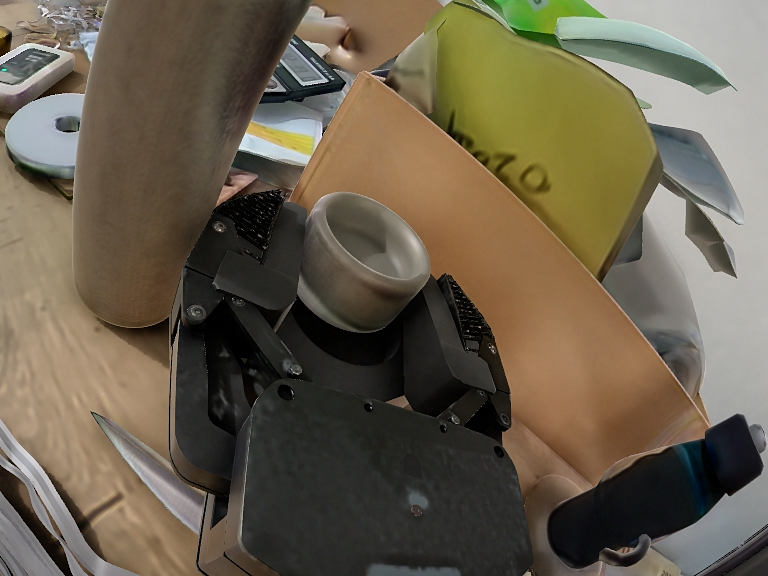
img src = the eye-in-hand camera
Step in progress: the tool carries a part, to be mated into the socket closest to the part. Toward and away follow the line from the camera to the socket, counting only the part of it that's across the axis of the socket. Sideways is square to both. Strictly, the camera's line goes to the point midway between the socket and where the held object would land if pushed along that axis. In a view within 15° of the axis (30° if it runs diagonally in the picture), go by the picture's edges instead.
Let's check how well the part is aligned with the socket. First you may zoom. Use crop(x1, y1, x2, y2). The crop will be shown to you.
crop(170, 230, 450, 510)
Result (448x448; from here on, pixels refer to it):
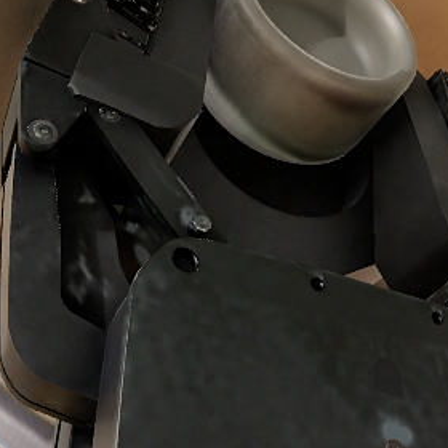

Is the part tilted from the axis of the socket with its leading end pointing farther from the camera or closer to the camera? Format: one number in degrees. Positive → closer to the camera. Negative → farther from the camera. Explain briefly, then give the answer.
Leading end at (274, 88)
30 mm back along its center line: (321, 22)
If it were straight, that would be at (322, 23)
The difference has a component of 0.3 px farther from the camera
At about 1.81 px/mm, that's 0.3 / 1.81 = 0.2 mm
Its rear end leans asin(0.2 / 30) = 0° that way
Answer: 0

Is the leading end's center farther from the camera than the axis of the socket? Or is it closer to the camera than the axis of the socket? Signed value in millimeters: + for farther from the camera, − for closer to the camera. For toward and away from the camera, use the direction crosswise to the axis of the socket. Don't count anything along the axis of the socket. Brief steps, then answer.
Leading end at (274, 88), socket at (284, 126)
Gap along the axis ≈ 0.8 mm
Pushed straight in, it lands at (272, 90)
Its miss has a component of 21.9 px farther from the camera
Scale that way ≈ 2.07 px/mm
Offset = 21.9 / 2.07 = 10.6 mm
Answer: 10.6

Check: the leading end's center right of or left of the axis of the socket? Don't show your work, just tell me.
left

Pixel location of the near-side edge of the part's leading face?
(232, 139)

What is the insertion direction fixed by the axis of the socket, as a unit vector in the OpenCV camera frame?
[-0.53, 0.62, 0.58]

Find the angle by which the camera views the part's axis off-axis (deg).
51

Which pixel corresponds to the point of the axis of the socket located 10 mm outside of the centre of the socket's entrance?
(300, 106)
